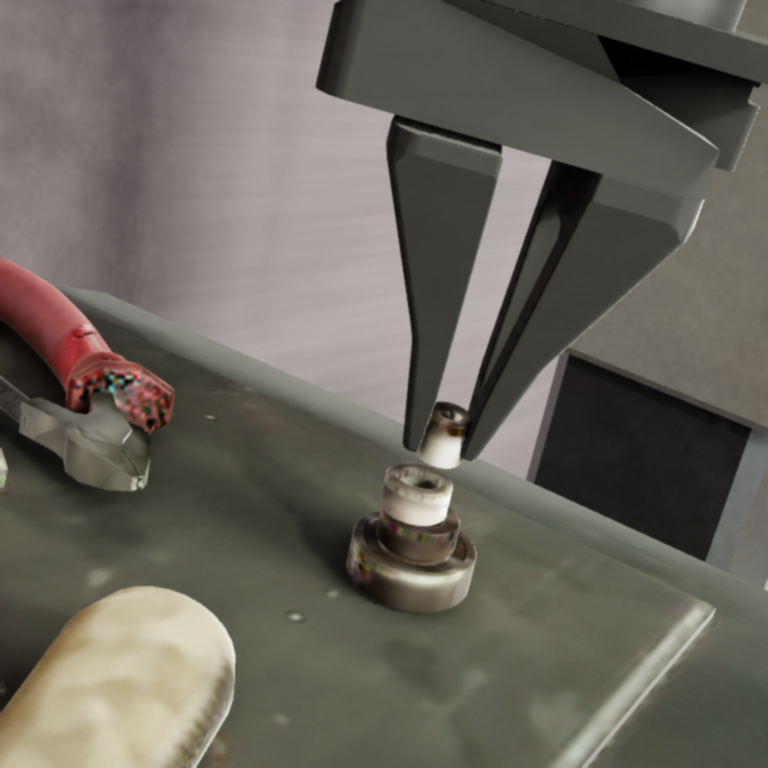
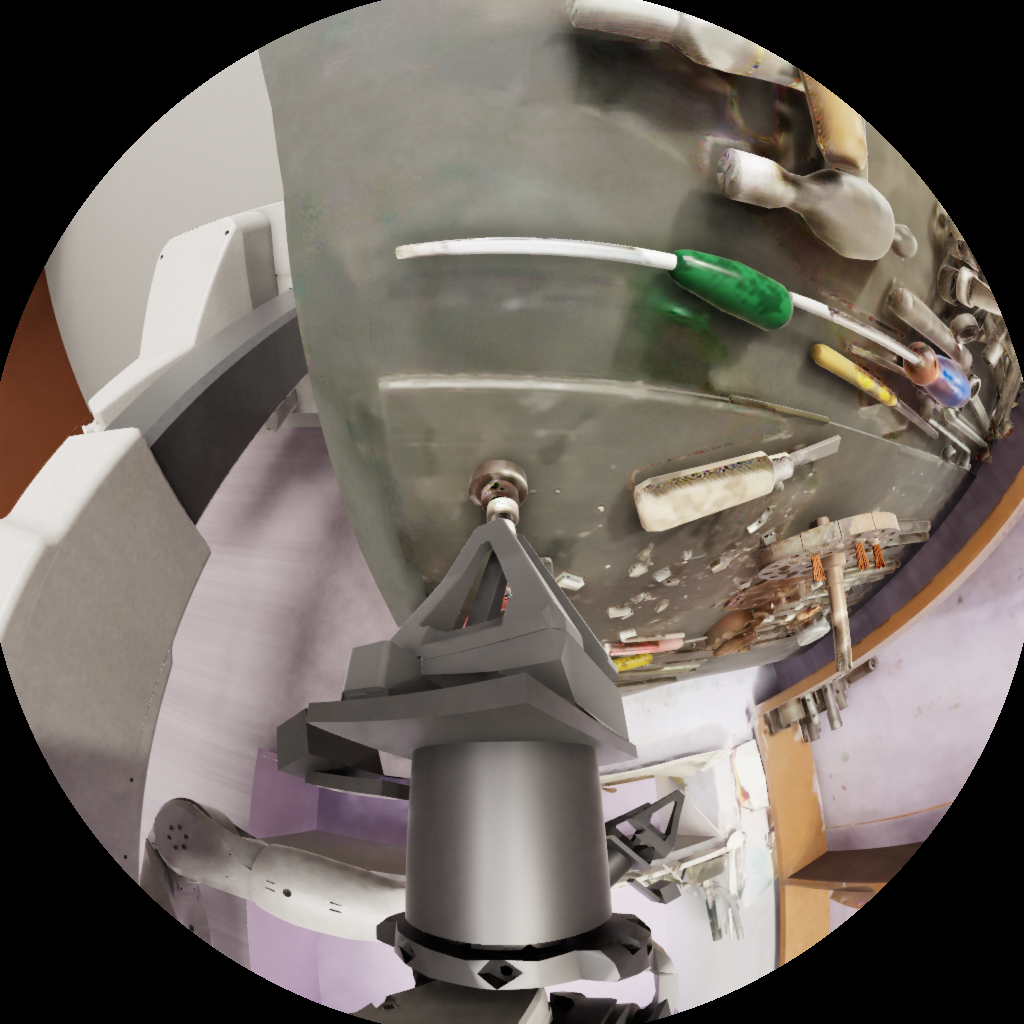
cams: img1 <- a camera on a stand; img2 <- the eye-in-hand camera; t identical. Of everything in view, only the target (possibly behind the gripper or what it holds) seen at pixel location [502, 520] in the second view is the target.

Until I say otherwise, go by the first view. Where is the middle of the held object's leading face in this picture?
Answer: [436, 456]

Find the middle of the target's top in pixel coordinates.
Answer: [420, 476]

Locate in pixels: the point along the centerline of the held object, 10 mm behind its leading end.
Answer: [449, 420]

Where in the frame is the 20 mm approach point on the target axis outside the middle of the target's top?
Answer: [438, 398]

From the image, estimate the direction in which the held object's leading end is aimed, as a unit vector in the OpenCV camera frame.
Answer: [-0.26, 0.85, 0.45]

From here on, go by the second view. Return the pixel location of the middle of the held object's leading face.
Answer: [502, 526]

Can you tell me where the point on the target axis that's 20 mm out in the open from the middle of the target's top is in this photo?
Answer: [502, 553]

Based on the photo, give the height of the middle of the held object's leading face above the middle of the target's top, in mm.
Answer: 6.4 mm

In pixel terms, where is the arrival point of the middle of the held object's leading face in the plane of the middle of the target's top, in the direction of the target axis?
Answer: [502, 516]

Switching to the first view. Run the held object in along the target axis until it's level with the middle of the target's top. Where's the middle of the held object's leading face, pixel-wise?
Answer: [430, 481]

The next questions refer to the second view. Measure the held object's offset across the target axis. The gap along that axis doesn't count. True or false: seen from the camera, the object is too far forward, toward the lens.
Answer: True

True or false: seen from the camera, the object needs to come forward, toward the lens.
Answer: False

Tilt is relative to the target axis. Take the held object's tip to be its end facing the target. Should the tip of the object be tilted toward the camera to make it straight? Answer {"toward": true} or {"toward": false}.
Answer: {"toward": true}

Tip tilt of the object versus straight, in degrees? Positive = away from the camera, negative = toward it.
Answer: +7°

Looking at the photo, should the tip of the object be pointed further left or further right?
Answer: It should be pointed further right.

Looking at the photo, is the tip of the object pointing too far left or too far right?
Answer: It's pointing too far left.

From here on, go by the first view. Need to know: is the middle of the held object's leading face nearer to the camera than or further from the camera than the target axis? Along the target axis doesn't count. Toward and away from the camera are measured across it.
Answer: Nearer
